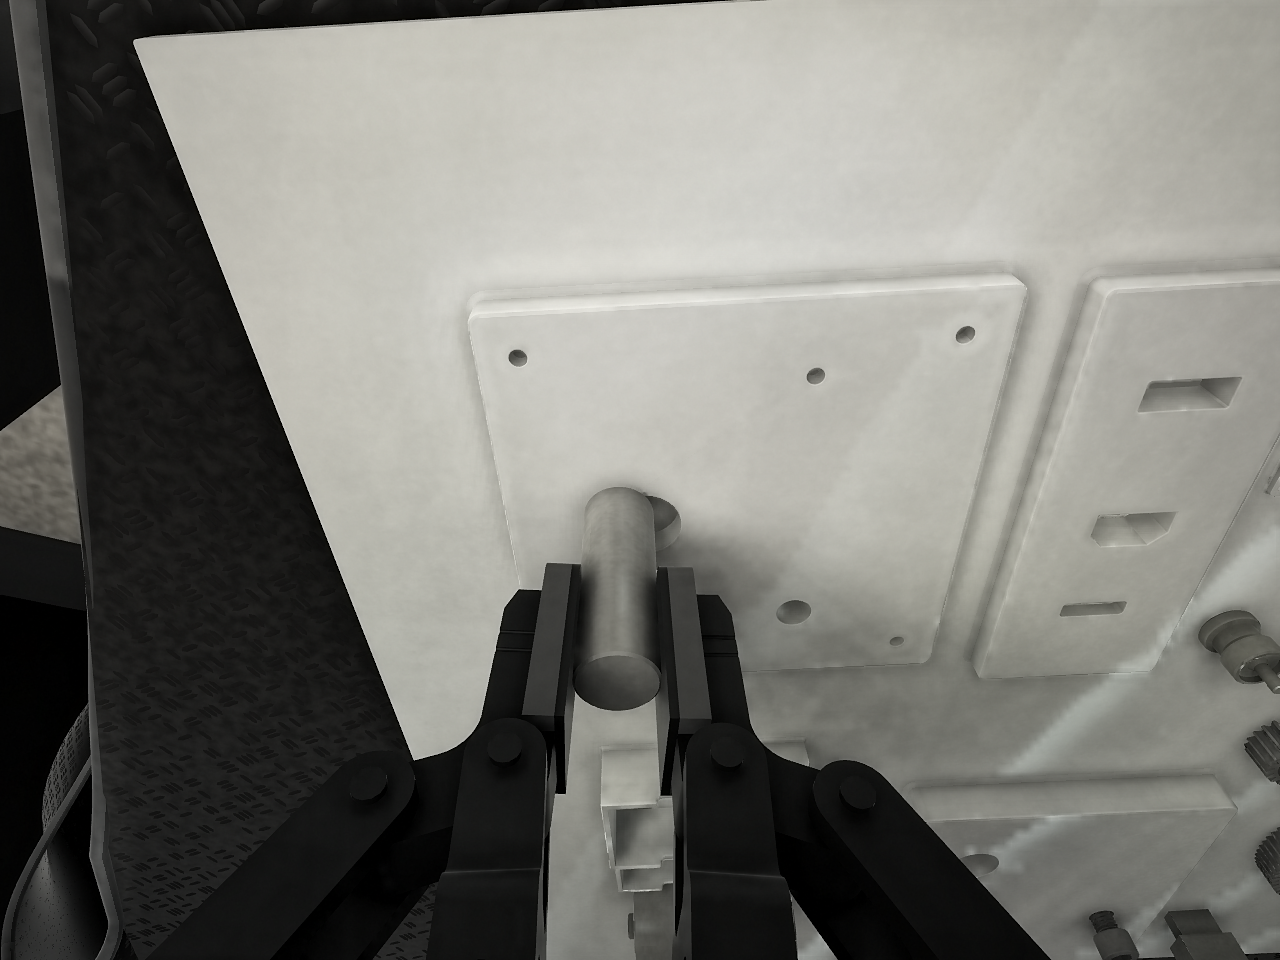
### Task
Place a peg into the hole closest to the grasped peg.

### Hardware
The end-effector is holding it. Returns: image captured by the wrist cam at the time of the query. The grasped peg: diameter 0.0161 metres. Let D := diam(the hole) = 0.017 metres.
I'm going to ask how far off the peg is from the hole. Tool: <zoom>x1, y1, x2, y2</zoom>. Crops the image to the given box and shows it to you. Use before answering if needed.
<zoom>390, 410, 750, 770</zoom>
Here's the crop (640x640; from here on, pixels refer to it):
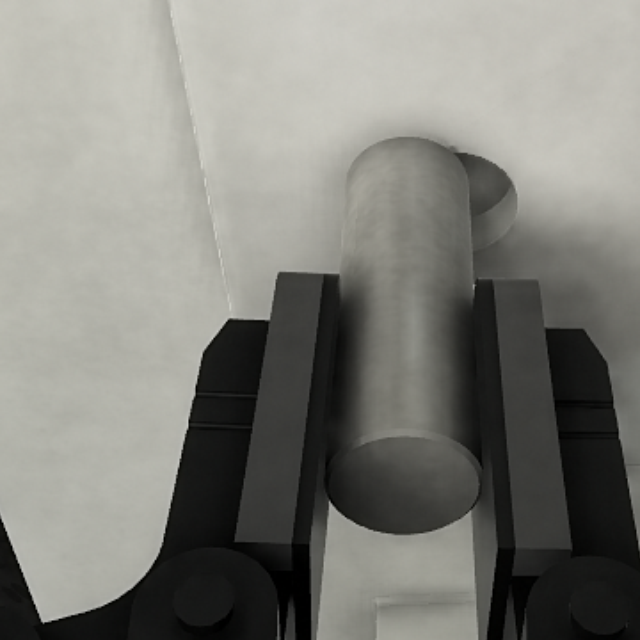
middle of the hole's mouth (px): [453, 205]
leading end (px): [407, 184]
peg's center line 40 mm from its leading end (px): [404, 415]
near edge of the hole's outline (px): [453, 153]
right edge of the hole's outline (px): [517, 204]
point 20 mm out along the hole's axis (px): [456, 309]
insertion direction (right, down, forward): [-0.02, -0.58, 0.81]
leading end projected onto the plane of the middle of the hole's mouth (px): [407, 179]

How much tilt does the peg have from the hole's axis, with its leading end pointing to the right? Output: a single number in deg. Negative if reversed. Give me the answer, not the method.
0

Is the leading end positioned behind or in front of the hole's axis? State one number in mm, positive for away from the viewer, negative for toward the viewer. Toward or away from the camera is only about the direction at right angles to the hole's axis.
-4.4

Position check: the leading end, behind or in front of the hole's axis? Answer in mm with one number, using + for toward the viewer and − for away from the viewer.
4.4
